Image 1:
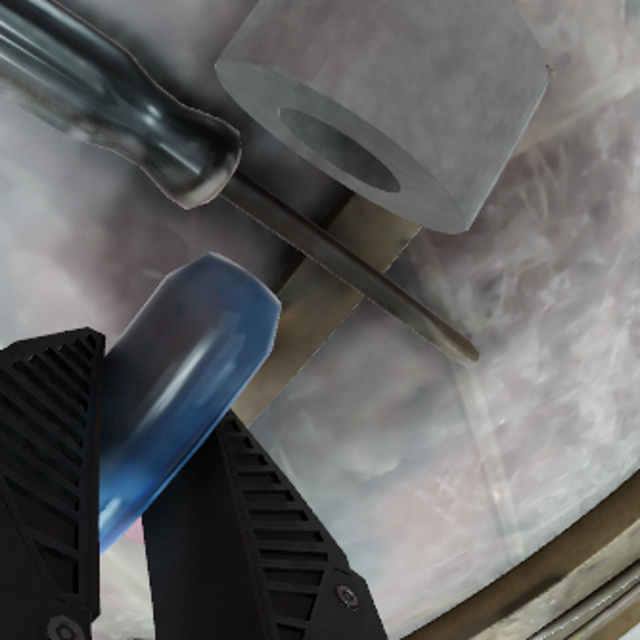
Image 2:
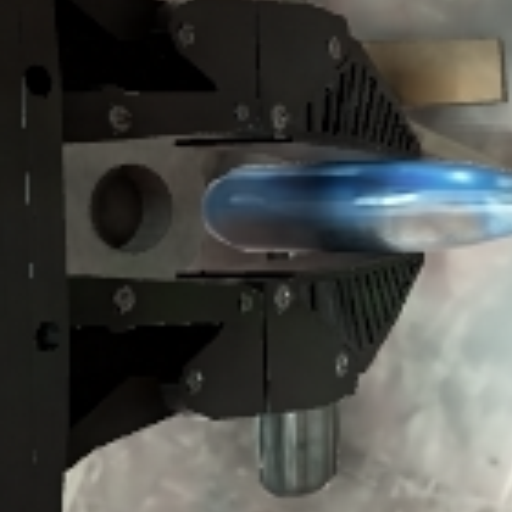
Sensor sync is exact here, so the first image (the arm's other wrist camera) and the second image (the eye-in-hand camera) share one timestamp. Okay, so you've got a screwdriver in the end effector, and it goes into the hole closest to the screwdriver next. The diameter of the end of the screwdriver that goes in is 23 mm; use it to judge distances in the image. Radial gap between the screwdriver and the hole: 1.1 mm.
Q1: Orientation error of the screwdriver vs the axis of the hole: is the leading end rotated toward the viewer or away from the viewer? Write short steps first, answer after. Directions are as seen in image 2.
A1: If it were straight, the screwdriver would be seen about 45° from end-on
It's seen about 54° from end-on
Its tail end leans 54 - 45 = 9° away from the viewer, so its leading end points toward the viewer
Final answer: Toward
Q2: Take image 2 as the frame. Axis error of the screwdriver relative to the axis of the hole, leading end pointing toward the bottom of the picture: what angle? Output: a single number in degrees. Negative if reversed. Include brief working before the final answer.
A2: Leading end at (217, 209)
50 mm back along its center line: (390, 207)
If it were straight, that would be at (374, 209)
The difference has a component of 2.1 px toward the top of the picture
At about 3.84 px/mm, that's 2.1 / 3.84 = 0.5 mm
Its tail end leans asin(0.5 / 50) = 1° that way, so its leading end points toward the bottom of the picture
Final answer: 1
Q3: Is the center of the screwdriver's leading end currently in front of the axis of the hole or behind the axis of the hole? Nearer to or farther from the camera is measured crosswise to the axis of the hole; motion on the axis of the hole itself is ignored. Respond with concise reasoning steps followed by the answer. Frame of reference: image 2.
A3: Image 2: leading end at (217, 209), hole at (133, 208)
Image 1: leading end at (250, 272), hole at (338, 151)
Let g be the gap along the axis, d the offset away from image 2's camera, and s the offset downward in image 2
s ≈ 0.0 mm
In image 2 it looks 19.0 mm out along the axis: 0.64 g + 0.77 d = 19.0
In image 1 it looks 26.0 mm out along the axis: 0.98 g + 0.2 d - 0.09 s = 26.0
Solving: g = 25.9 mm, d = 3.2 mm
Final answer: Behind
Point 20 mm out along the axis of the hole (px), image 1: (275, 247)
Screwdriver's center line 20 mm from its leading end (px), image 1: (184, 358)
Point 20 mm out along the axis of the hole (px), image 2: (190, 208)
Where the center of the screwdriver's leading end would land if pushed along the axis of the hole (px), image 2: (143, 208)
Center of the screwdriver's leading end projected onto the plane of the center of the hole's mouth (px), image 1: (331, 150)
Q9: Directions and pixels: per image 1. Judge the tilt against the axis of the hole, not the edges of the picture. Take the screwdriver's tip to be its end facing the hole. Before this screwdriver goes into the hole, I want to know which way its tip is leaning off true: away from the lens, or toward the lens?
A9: Toward the lens
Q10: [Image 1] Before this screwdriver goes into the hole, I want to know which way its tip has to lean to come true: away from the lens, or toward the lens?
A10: Away from the lens
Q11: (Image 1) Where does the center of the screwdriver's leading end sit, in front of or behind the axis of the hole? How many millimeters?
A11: 2.7 mm behind
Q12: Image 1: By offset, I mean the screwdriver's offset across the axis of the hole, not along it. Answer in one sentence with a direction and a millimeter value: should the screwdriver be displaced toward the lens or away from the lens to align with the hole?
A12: It should be displaced 2.7 mm toward the lens.
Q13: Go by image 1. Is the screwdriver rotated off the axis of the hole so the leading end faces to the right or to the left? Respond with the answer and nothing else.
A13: Right
